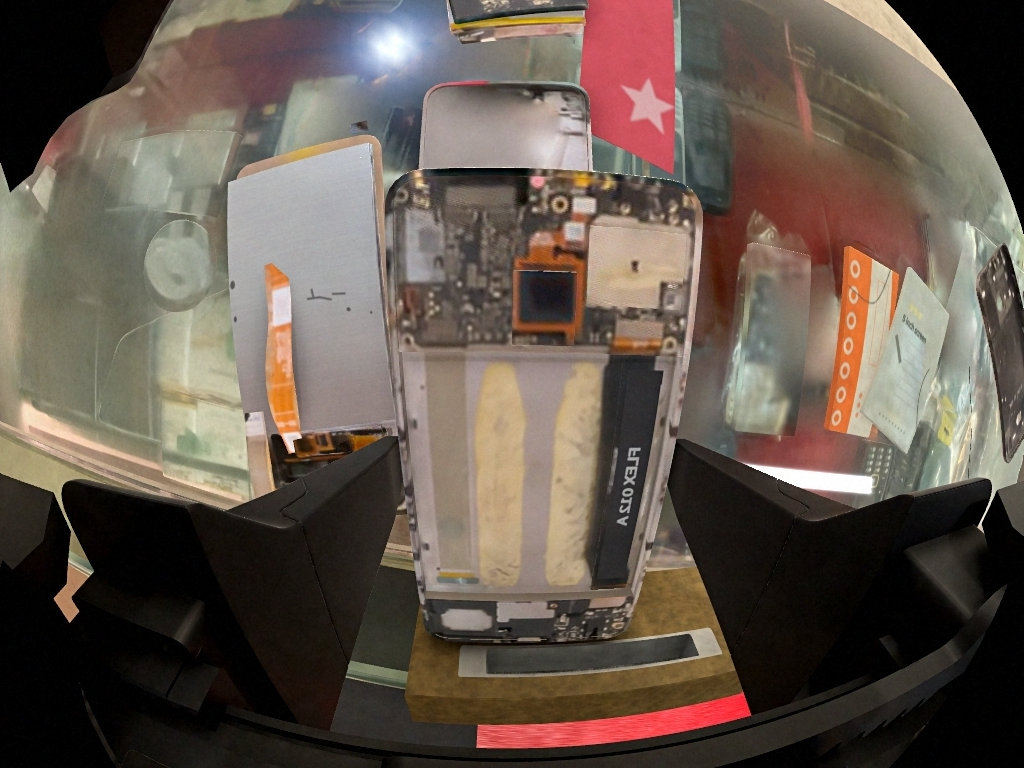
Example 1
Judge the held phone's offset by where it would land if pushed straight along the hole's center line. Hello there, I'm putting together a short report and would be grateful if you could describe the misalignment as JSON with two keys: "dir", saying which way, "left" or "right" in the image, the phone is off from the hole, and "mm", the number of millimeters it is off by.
{"dir": "left", "mm": 24.1}
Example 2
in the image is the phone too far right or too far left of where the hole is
too far left
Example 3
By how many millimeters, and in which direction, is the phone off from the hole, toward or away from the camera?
3.5 mm away from the camera
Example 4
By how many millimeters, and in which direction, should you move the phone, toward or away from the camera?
3.5 mm toward the camera
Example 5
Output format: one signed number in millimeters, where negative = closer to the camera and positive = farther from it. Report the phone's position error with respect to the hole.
3.5
